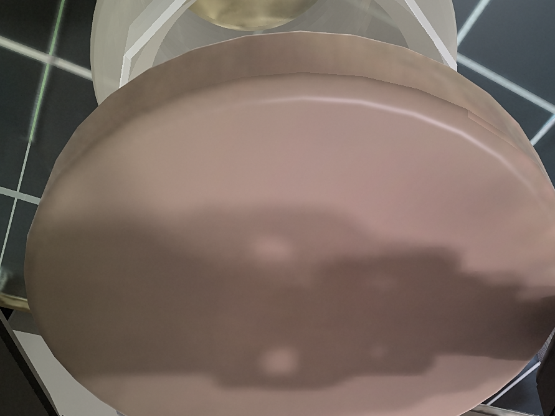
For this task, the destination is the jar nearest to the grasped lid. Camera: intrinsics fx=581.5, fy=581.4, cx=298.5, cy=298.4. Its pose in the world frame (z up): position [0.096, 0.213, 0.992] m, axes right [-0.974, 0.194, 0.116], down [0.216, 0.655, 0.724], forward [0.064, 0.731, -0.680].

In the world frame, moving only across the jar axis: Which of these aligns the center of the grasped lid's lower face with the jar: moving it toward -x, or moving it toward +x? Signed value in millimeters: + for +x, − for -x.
-4.2

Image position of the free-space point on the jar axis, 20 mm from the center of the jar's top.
(300, 198)

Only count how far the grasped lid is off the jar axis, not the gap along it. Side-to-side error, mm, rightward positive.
-3.2 mm

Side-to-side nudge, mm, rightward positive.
3.2 mm

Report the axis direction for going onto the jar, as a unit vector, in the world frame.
[0.00, 0.00, -1.00]

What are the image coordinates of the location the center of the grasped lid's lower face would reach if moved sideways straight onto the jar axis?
(302, 208)

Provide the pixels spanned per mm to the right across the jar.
4.4

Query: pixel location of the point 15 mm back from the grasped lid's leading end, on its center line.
(300, 322)

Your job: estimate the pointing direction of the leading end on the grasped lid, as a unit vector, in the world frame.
[-0.09, 0.01, -1.00]

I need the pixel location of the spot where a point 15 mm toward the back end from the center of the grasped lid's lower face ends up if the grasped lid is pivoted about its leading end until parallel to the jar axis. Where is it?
(306, 321)

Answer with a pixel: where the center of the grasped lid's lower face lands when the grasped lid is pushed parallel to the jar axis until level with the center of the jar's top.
(287, 206)

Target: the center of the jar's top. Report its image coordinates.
(290, 145)

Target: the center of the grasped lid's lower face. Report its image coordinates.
(298, 270)

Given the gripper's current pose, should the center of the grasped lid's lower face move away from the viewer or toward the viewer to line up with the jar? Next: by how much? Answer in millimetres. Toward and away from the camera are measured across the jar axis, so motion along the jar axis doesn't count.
toward, 17.1 mm

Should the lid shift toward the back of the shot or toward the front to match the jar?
Toward the front

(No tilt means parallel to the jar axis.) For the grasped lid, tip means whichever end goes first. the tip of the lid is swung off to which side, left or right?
right

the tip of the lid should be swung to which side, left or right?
left

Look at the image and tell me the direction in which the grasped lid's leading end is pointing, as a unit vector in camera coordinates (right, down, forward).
[-0.03, -0.73, 0.68]
